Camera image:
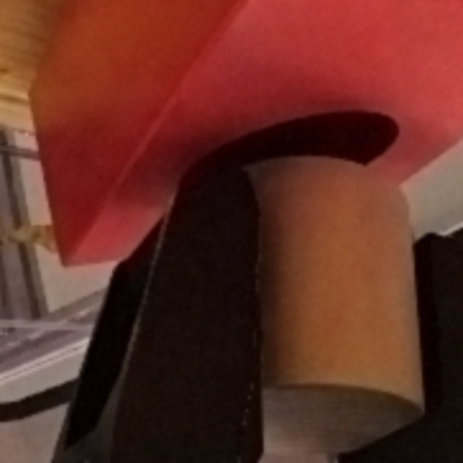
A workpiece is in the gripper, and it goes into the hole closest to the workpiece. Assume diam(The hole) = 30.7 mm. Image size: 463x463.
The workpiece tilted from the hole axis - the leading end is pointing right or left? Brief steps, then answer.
Leading end at (304, 213)
20 mm back along its center line: (305, 352)
If it were straight, that would be at (346, 356)
The difference has a component of 37.0 px left
At about 7.89 px/mm, that's 37.0 / 7.89 = 4.7 mm
Its back end leans asin(4.7 / 20) = 14° that way, so its leading end points right
Answer: Right

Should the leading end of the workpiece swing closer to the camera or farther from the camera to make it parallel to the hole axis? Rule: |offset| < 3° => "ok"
Closer
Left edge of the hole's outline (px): (180, 195)
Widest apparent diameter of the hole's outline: 228 px
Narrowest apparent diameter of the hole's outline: 73 px
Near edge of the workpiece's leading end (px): (295, 153)
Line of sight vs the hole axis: 72°
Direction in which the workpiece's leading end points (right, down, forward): [-0.02, -0.85, 0.52]
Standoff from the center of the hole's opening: 6.7 mm
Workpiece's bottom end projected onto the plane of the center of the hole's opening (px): (290, 167)
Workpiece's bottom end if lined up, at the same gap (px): (303, 209)
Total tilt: 22°
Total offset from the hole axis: 2.2 mm
